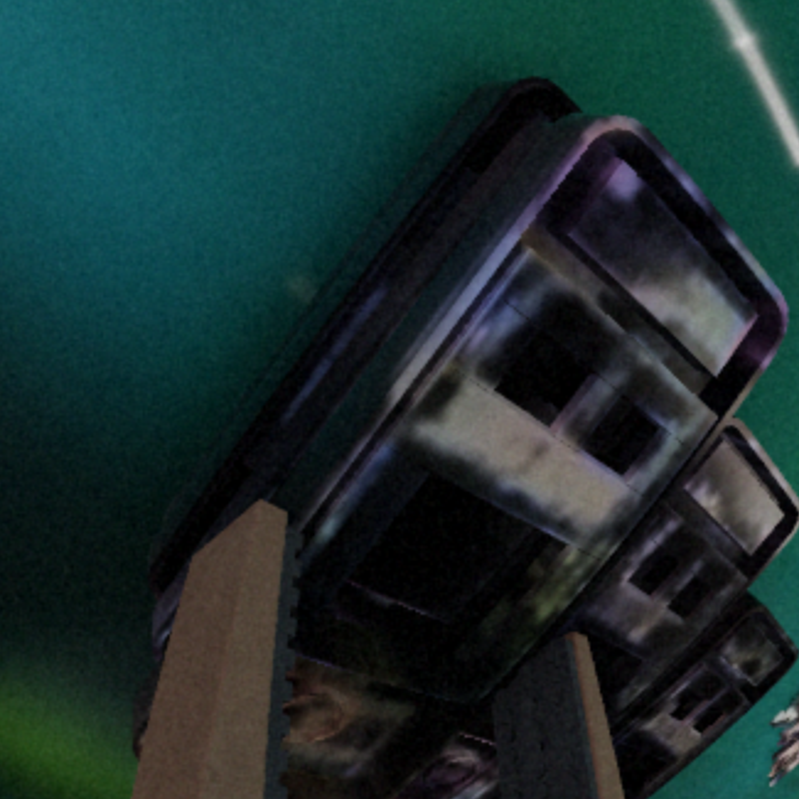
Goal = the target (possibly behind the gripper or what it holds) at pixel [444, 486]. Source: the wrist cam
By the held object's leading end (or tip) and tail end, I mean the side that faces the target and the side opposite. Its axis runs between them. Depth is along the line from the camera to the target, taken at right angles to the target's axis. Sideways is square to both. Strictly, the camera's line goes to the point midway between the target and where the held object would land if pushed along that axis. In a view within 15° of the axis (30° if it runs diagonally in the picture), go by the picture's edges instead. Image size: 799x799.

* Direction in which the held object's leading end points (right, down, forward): [-0.34, -0.33, 0.88]
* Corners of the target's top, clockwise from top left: (567, 103), (733, 296), (358, 735), (136, 661)
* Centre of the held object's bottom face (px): (441, 520)
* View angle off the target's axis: 38°
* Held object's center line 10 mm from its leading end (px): (463, 555)

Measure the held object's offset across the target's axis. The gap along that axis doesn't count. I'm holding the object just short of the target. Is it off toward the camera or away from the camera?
It's off toward the camera.

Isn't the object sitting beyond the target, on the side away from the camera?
No
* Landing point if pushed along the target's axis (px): (418, 483)

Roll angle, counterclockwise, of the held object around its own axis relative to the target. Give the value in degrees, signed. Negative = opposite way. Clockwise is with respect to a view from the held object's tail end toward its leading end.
+2

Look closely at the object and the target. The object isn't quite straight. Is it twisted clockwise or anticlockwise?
anticlockwise
